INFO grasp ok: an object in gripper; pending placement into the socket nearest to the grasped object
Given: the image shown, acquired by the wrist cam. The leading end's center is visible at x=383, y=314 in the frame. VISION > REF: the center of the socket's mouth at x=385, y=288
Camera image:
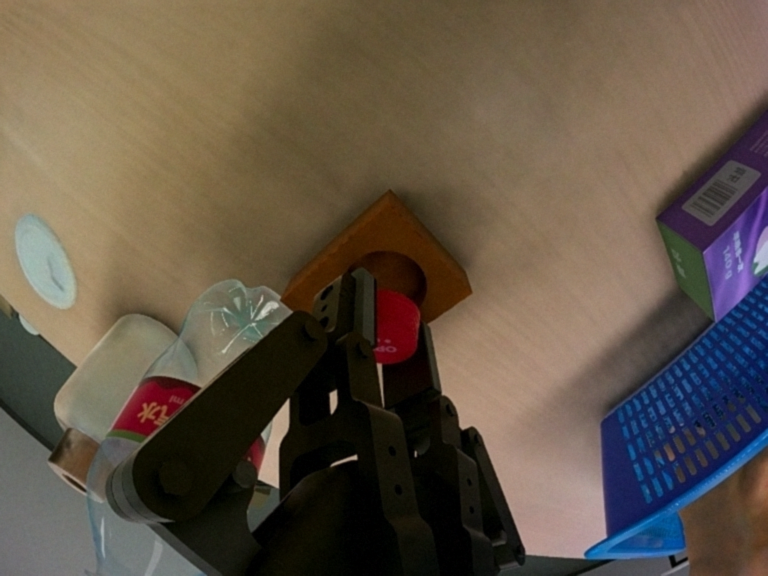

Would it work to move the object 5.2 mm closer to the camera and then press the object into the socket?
No. Swing the object's tail end 4° right and 15° closer to the camera, pivoting on its leading end. Then make that move, and slide it straight in.
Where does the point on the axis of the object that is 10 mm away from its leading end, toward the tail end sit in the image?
x=380, y=334
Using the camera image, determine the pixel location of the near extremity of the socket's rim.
x=387, y=250
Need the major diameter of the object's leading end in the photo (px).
73
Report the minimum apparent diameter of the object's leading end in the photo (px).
46
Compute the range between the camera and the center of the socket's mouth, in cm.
14.6 cm
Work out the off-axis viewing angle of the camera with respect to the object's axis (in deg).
51
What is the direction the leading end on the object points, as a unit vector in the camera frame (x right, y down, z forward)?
[0.12, -0.72, 0.69]
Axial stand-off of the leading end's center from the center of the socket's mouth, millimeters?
11.3 mm
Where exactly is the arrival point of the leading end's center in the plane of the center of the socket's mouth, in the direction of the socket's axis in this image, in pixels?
x=384, y=298
